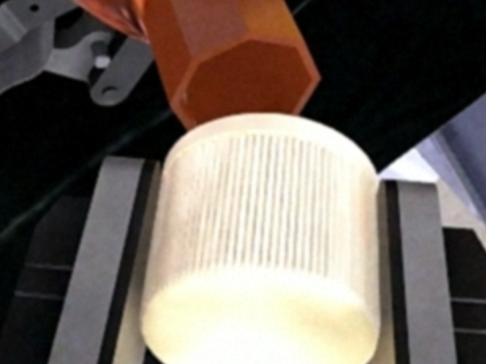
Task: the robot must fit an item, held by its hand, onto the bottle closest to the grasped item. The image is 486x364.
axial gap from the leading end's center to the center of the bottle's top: 18.9 mm
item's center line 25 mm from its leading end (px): (259, 340)
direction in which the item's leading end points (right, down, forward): [0.06, -0.72, 0.69]
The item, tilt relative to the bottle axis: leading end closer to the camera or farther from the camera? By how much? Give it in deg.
farther, 7°
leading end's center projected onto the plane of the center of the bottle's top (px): (235, 93)
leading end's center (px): (271, 183)
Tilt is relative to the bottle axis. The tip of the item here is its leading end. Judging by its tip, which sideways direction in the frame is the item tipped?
Right
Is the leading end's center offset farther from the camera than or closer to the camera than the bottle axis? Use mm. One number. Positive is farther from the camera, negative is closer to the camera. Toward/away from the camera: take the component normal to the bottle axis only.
-0.7
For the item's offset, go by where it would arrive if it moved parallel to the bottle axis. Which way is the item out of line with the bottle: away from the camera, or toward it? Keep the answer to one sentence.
It is out of line toward the camera.
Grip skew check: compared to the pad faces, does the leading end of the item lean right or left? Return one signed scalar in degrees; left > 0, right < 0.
0
